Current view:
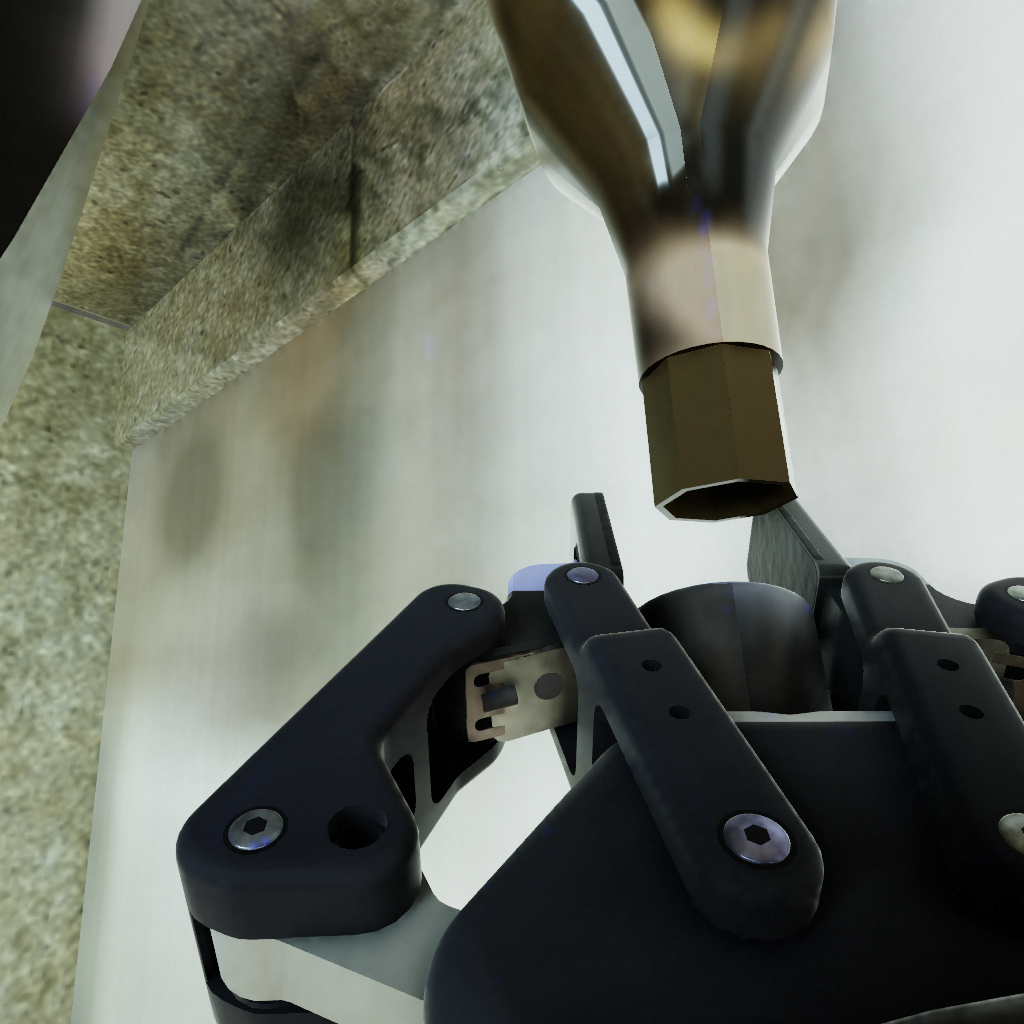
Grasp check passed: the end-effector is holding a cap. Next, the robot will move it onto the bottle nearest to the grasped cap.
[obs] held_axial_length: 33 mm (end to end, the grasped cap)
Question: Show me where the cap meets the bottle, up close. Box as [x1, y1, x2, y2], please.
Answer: [540, 430, 880, 770]
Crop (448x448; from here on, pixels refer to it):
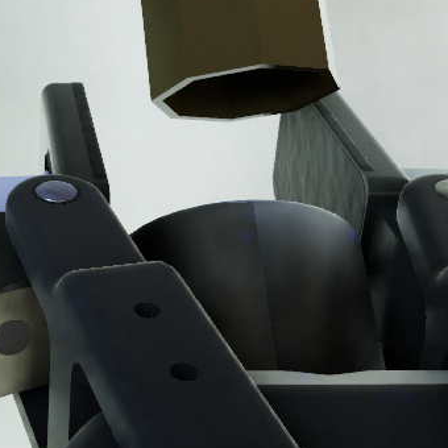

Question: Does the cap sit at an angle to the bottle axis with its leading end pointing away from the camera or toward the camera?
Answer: away

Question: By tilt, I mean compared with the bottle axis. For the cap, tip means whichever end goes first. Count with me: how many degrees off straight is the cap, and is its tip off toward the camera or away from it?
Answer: 13.3 degrees, away from the camera.

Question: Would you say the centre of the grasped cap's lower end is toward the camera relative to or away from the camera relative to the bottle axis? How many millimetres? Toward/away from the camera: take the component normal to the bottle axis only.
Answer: 4 mm toward

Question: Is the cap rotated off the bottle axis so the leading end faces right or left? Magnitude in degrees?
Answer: 0.8 degrees left

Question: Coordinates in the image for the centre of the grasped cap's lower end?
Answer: [232, 246]

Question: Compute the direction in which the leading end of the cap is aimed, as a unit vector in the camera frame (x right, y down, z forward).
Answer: [0.01, -0.86, 0.51]

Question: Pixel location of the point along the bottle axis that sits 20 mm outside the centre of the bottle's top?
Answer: [263, 238]

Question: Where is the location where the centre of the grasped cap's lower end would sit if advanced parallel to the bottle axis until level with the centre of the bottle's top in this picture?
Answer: [214, 91]
